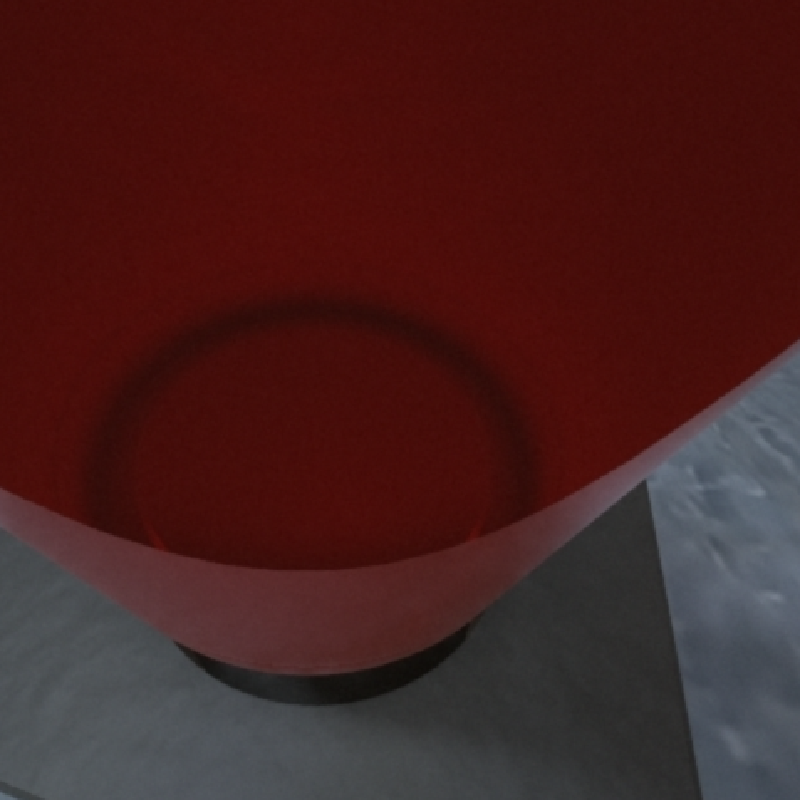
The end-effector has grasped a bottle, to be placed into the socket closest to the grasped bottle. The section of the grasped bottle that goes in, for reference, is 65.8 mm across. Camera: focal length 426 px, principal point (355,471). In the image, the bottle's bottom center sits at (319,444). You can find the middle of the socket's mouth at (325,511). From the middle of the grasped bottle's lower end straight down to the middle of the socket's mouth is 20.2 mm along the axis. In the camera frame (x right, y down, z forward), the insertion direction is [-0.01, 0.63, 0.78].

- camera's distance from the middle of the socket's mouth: 8.3 cm
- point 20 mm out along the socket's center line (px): (319,440)
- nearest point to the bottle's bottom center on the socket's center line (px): (319,439)
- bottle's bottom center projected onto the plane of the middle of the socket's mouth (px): (325,515)
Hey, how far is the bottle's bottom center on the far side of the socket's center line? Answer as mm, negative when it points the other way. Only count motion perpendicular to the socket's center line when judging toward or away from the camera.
-1
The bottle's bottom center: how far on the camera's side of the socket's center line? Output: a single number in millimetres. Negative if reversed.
1
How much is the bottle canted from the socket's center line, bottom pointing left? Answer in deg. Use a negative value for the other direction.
2
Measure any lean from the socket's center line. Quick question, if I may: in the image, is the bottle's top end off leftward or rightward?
It is off 2° rightward.
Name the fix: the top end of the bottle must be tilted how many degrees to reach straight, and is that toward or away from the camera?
7 degrees away from the camera
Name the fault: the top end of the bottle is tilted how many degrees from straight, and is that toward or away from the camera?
7 degrees toward the camera
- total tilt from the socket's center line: 7°
